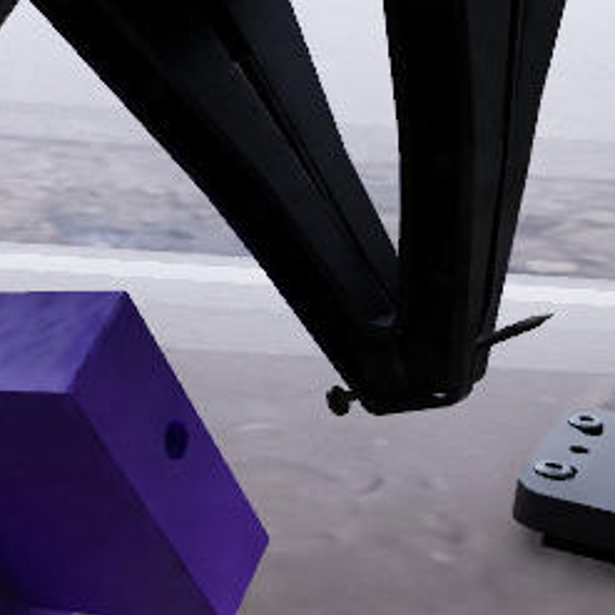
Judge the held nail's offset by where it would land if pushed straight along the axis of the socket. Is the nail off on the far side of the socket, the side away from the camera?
Yes
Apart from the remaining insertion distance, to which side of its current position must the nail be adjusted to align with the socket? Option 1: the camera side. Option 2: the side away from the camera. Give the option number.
1
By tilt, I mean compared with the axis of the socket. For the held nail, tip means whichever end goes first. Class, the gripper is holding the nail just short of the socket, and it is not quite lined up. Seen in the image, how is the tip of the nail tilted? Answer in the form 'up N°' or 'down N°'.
down 19°
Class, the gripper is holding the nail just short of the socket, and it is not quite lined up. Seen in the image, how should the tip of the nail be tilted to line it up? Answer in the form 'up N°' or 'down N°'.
up 19°
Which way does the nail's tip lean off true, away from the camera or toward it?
Away
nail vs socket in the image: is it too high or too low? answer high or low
high
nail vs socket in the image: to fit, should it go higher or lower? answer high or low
low
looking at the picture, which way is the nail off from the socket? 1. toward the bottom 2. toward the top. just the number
2
